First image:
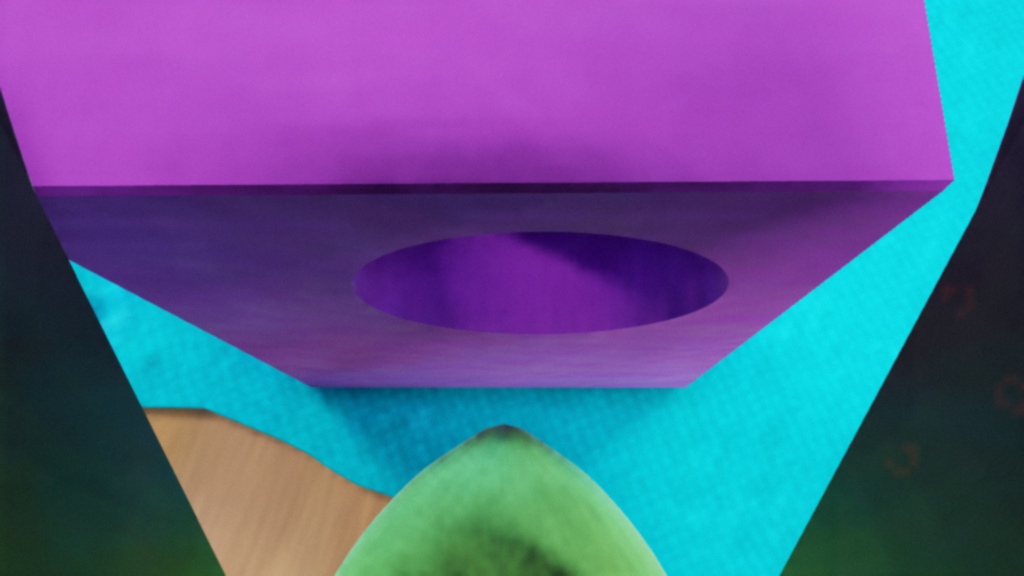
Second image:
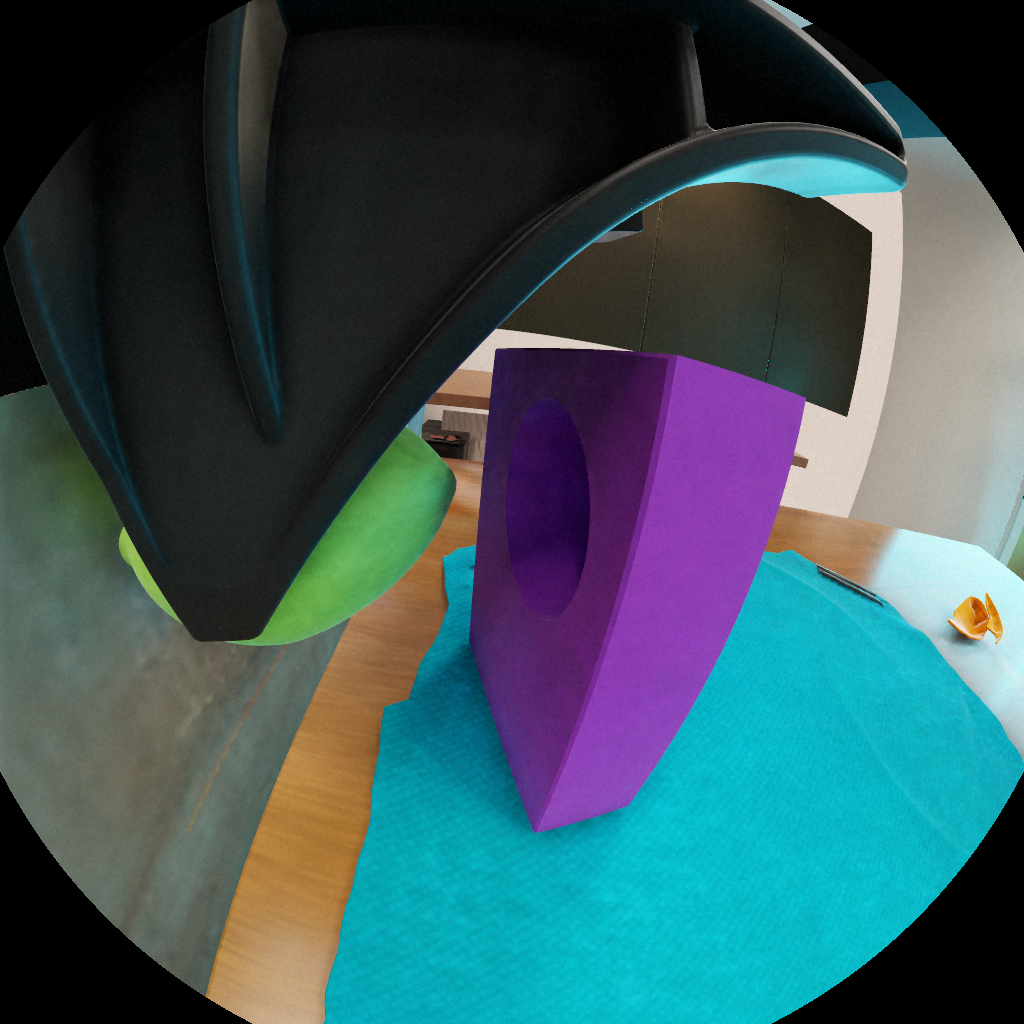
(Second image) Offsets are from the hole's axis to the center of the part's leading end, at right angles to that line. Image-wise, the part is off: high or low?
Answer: High
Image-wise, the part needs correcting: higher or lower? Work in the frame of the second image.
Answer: Lower
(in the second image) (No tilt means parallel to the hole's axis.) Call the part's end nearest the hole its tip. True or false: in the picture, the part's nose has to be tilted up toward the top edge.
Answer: False
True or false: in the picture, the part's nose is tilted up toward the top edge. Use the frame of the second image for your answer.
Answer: True
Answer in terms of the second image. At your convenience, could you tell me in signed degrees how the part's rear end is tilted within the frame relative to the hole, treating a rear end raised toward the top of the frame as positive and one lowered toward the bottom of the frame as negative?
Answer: -10°
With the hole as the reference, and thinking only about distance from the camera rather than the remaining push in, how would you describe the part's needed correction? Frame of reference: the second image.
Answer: Closer to the camera
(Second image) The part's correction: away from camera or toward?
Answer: Toward the camera.
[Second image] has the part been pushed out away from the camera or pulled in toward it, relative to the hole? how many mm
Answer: pushed out away from the camera, 2.1 mm
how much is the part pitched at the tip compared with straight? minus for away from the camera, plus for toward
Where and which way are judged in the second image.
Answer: +4°
